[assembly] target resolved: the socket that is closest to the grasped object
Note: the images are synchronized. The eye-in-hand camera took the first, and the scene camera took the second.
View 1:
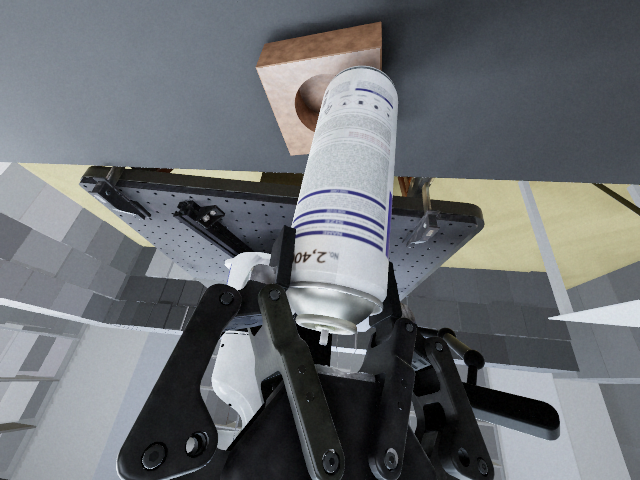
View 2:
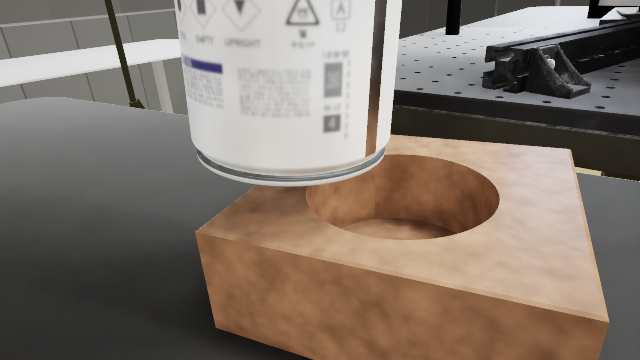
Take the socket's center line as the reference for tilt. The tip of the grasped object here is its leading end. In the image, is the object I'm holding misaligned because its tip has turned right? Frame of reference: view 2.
No

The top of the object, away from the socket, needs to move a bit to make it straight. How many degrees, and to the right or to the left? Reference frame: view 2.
4° to the left

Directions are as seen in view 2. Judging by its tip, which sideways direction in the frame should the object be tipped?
Right

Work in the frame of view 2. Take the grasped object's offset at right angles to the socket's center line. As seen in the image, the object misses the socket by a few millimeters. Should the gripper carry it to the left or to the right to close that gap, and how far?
To the right, 33.8 mm
